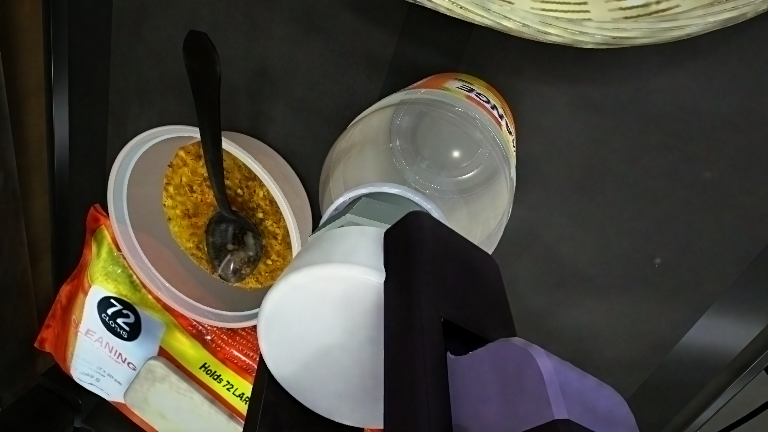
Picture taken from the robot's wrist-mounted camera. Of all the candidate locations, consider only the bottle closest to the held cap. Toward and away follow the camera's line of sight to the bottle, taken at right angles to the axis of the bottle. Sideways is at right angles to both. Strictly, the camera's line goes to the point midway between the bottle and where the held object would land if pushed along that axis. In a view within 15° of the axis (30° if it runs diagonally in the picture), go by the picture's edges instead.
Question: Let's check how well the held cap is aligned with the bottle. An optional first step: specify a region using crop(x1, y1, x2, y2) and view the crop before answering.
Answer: crop(230, 90, 550, 410)
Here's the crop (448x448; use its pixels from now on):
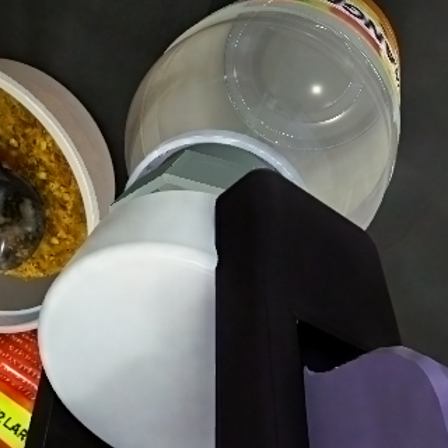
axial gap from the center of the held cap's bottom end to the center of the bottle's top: 9.3 mm
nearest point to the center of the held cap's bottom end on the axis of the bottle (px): (165, 296)
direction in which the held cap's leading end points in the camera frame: [0.23, -0.41, 0.88]

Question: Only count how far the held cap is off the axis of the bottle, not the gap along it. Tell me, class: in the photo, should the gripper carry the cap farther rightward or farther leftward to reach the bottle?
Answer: It should carry it farther leftward.
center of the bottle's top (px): (186, 262)
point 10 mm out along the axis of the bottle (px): (163, 299)
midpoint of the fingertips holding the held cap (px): (202, 282)
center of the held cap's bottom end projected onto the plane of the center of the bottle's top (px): (215, 267)
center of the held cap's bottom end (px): (197, 302)
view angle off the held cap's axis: 39.2°
